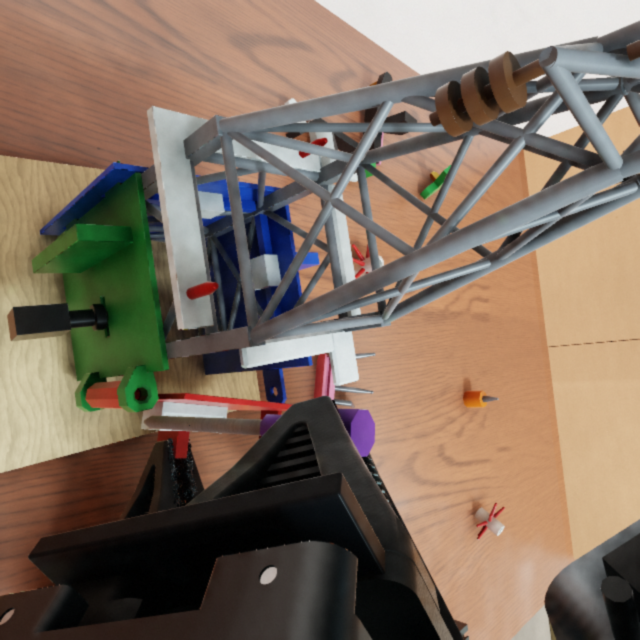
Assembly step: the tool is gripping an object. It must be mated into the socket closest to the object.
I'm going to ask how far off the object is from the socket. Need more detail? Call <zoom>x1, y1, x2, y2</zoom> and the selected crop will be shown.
<zoom>80, 360, 210, 490</zoom>
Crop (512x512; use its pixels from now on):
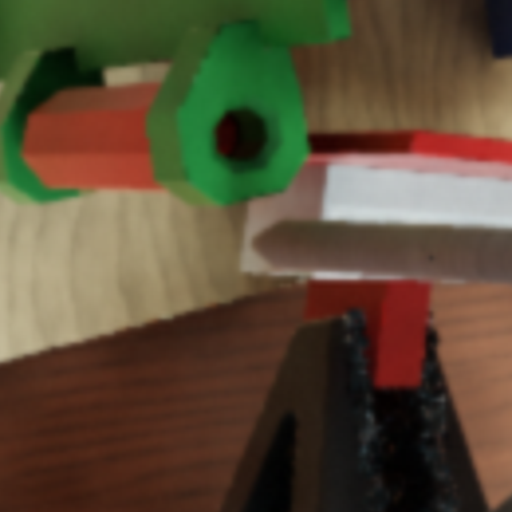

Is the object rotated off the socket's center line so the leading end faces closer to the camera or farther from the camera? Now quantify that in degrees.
8.7° closer

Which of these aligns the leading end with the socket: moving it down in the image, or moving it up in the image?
up

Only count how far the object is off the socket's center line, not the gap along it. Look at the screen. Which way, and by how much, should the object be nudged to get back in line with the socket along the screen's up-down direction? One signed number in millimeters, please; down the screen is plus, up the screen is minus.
-13.1 mm

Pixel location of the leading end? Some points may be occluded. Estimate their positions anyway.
(257, 242)

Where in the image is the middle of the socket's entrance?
(245, 134)

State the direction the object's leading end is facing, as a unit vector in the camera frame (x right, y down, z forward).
[-0.80, 0.10, 0.59]

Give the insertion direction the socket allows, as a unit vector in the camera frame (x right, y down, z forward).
[-0.70, 0.13, 0.70]

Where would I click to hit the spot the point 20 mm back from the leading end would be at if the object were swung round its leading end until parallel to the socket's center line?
(335, 246)

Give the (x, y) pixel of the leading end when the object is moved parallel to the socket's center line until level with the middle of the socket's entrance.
(243, 242)

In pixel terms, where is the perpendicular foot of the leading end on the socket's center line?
(259, 133)
